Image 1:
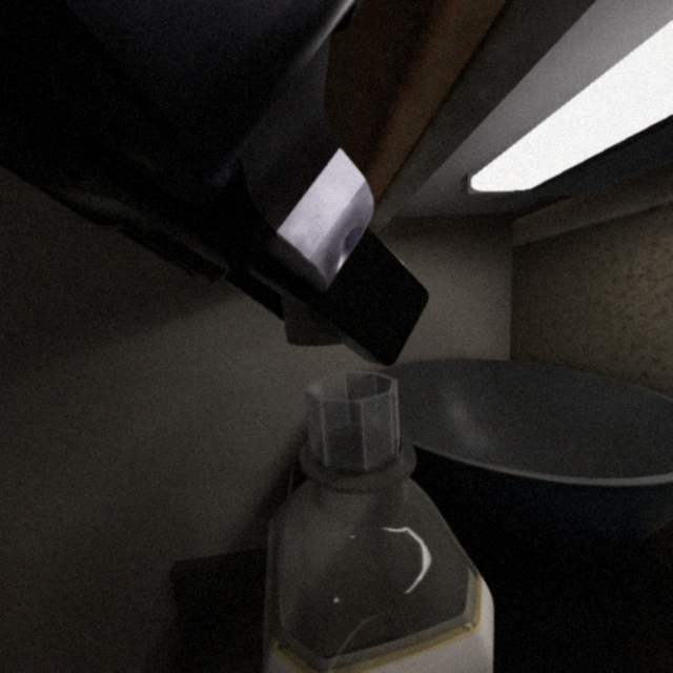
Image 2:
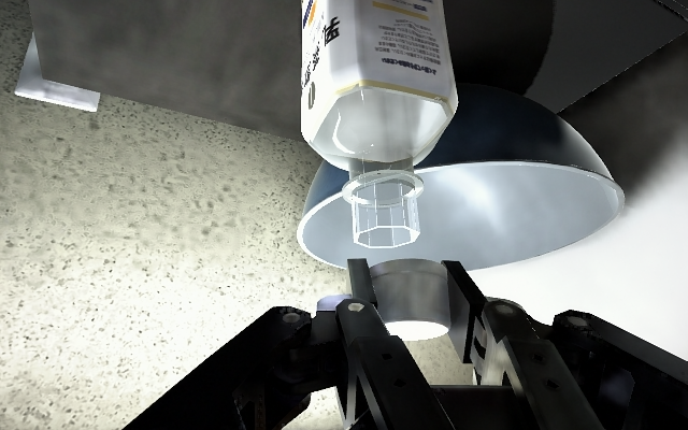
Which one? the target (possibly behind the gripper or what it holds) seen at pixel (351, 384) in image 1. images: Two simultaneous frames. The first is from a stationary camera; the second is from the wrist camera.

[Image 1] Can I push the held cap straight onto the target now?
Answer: No. Tilt the held cap's tail end 4° right and 5° away from the camera, pivoting on its leading end. Shift the held cap 2 mm right and 6 mm toward the camera. Then slide it straight on.
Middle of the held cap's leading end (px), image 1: [339, 331]
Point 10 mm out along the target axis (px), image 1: [349, 349]
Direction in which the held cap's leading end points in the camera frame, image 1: [0.15, 0.96, 0.22]
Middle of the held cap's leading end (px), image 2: [404, 274]
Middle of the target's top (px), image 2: [385, 237]
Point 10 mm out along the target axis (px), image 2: [387, 262]
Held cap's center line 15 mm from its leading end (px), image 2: [407, 313]
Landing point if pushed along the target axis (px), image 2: [401, 238]
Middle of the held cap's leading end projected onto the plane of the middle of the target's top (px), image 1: [343, 378]

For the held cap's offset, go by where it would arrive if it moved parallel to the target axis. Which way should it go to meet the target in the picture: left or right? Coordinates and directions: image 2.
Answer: Left

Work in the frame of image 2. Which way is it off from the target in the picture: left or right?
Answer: Right
